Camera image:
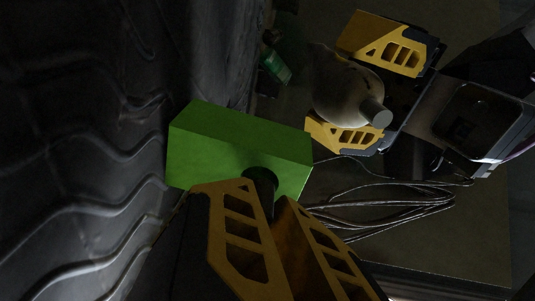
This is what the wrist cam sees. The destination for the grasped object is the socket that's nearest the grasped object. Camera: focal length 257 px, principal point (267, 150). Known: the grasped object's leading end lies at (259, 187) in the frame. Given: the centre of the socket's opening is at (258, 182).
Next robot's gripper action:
Tilt the grasped object's tail end 6 deg to the left and 8 deg nearer to the camera, pivoting on its leading end. Then guide it straight in.
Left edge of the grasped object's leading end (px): (244, 185)
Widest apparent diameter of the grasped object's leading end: 30 px
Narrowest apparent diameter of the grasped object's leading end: 20 px
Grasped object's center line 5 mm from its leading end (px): (259, 195)
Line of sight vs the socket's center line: 40 deg
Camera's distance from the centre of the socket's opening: 12.3 cm
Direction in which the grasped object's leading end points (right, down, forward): [0.03, -0.65, 0.76]
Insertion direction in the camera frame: [0.10, -0.52, 0.85]
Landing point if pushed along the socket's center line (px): (261, 181)
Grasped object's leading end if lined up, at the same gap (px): (257, 187)
